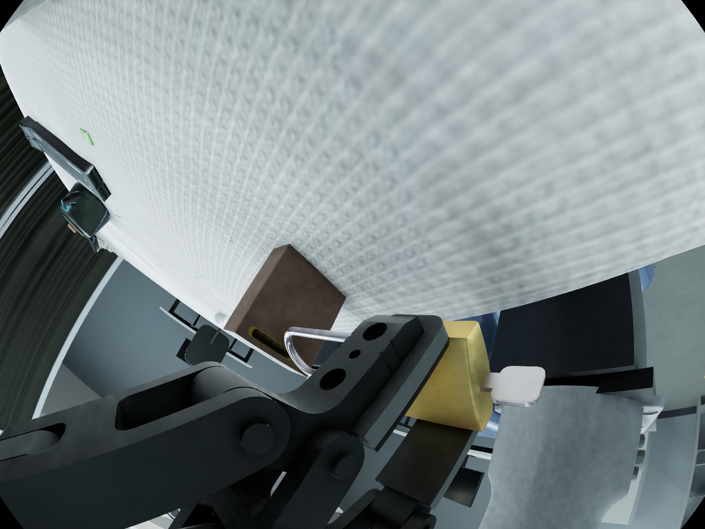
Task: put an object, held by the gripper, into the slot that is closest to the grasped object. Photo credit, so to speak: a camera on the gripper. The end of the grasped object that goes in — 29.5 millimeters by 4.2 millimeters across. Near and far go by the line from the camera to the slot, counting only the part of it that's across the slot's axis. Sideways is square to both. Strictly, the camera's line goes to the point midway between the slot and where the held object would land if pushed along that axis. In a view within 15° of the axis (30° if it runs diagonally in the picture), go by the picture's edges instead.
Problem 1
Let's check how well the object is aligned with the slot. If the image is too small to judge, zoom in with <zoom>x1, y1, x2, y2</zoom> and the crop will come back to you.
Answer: <zoom>200, 170, 520, 490</zoom>
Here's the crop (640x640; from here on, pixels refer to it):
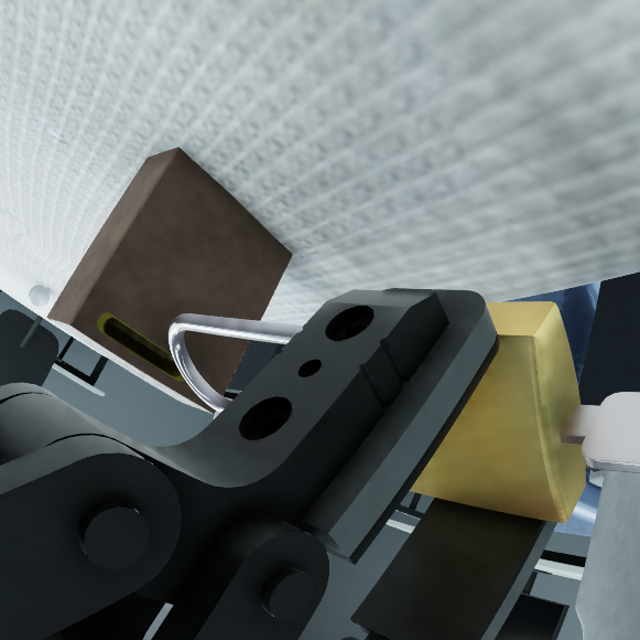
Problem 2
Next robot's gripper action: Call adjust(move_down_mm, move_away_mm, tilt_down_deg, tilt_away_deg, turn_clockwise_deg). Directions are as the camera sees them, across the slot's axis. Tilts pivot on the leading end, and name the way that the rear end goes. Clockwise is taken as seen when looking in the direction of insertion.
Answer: adjust(-0.3, 0.0, 1, -1, -31)
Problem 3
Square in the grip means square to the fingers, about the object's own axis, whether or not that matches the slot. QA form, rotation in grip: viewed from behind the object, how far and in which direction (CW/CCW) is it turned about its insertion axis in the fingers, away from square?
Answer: 11° CW
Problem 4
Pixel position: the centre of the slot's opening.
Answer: (144, 348)
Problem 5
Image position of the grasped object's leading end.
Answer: (178, 359)
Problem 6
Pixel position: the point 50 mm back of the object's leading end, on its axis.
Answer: (307, 386)
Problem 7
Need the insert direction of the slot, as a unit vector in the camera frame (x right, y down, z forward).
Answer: [-0.67, 0.10, 0.73]
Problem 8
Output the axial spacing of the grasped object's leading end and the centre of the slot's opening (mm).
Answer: 21 mm
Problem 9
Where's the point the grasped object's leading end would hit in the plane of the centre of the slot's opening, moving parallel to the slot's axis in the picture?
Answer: (144, 349)
